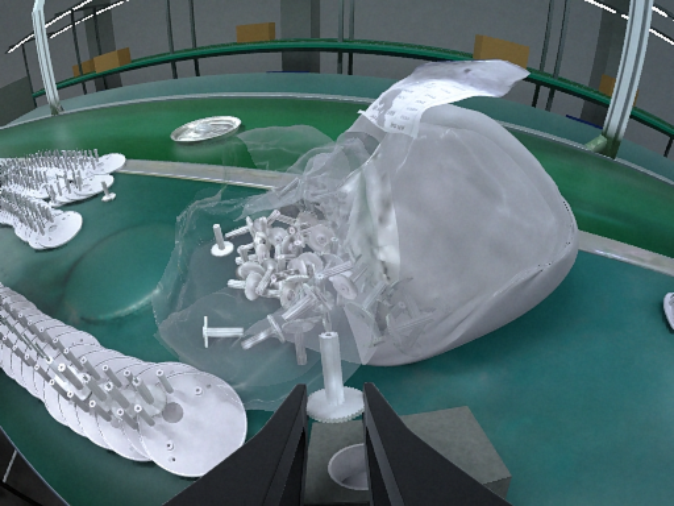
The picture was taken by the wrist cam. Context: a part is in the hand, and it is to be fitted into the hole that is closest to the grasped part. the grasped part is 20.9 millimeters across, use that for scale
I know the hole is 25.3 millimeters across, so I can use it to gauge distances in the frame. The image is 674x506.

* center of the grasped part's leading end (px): (336, 408)
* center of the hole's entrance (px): (364, 464)
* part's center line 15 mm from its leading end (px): (332, 370)
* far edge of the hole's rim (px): (361, 445)
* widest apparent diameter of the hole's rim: 67 px
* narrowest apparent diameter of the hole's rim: 42 px
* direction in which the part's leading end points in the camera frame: [0.08, 0.99, 0.11]
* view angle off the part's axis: 56°
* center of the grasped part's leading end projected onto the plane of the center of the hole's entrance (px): (342, 467)
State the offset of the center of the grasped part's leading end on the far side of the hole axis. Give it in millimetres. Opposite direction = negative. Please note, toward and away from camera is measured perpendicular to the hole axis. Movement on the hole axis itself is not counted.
-0.4
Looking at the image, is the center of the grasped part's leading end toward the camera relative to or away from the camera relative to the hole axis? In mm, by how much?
toward, 0.4 mm
